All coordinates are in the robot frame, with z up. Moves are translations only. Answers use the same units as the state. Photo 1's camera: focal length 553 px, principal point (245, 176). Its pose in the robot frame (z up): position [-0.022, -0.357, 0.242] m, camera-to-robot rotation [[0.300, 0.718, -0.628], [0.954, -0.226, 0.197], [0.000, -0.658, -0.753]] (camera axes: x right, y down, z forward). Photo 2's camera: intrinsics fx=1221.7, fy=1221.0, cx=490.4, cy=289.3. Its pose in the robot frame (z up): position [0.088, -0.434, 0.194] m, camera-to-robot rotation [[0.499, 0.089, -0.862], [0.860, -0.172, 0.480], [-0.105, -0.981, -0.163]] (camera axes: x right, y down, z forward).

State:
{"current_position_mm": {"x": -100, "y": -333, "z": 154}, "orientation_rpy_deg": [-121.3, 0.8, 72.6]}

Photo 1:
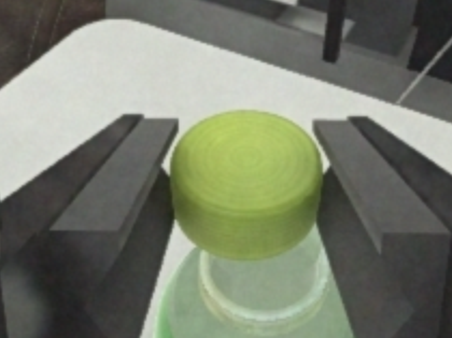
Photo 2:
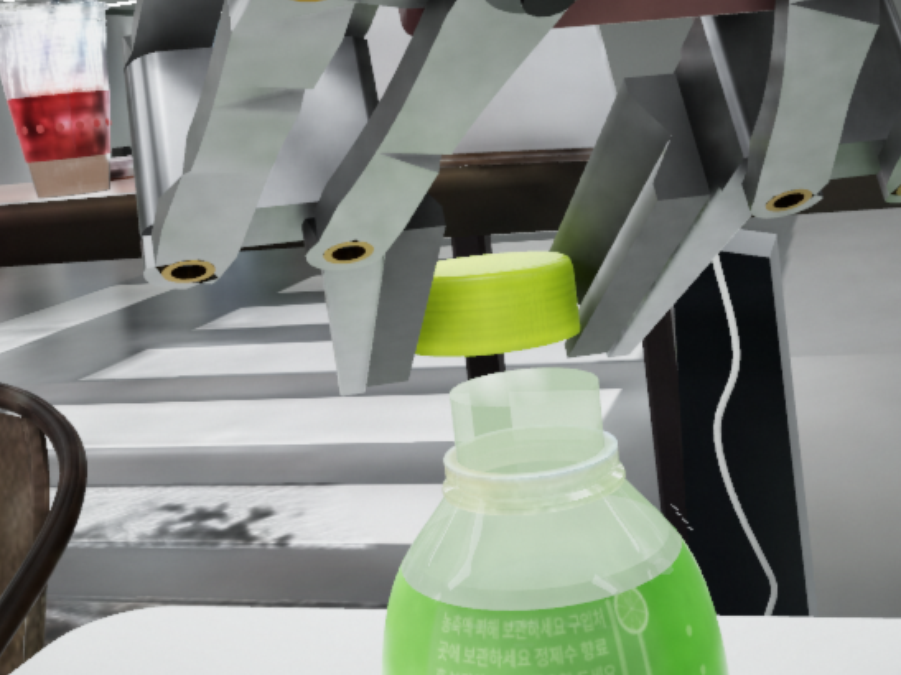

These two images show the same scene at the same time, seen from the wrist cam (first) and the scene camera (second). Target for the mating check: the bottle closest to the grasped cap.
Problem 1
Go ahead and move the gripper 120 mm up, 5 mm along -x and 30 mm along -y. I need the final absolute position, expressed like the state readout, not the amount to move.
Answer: {"x": -105, "y": -363, "z": 274}
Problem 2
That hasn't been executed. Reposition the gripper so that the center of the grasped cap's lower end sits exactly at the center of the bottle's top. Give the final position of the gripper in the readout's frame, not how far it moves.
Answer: {"x": -97, "y": -330, "z": 145}
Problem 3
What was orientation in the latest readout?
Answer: [-121.3, 0.8, 72.6]
